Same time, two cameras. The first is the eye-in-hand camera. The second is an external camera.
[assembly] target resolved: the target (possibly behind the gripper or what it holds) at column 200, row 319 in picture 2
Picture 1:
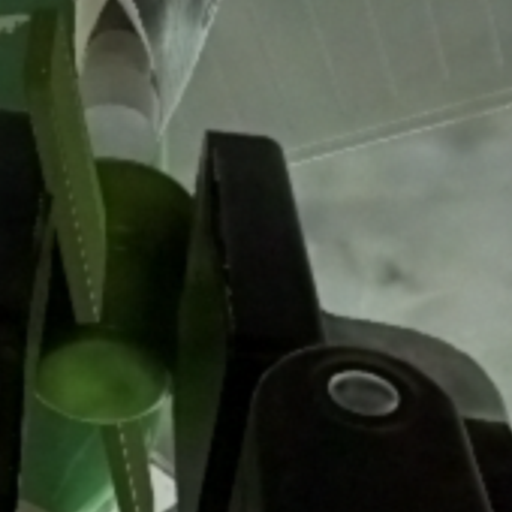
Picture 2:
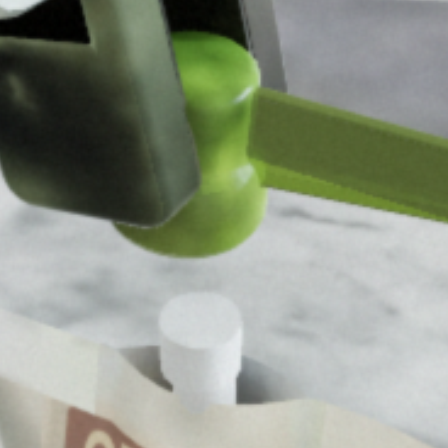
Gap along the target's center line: 14.6 mm
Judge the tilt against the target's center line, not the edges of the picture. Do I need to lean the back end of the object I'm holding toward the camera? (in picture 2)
No.
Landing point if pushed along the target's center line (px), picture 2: (184, 310)
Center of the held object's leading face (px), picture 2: (182, 215)
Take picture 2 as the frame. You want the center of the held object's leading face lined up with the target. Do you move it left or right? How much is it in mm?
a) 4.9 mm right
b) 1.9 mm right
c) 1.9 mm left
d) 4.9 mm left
b
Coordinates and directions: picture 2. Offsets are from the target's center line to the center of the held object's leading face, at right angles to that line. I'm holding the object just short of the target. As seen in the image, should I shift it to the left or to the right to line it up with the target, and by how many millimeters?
To the right, 1.9 mm
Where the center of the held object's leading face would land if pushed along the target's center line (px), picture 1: (115, 124)
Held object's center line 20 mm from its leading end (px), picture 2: (194, 67)
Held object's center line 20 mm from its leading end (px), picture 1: (98, 378)
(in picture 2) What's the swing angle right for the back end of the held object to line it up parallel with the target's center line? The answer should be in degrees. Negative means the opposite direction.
-4
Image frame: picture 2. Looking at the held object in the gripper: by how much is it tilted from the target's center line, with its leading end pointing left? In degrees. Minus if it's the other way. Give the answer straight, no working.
4
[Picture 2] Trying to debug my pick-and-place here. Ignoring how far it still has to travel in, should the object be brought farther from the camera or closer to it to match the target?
Closer
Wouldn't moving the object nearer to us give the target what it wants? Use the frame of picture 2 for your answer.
Yes
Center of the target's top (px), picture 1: (110, 143)
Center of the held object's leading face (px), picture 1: (110, 213)
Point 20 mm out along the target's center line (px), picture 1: (102, 270)
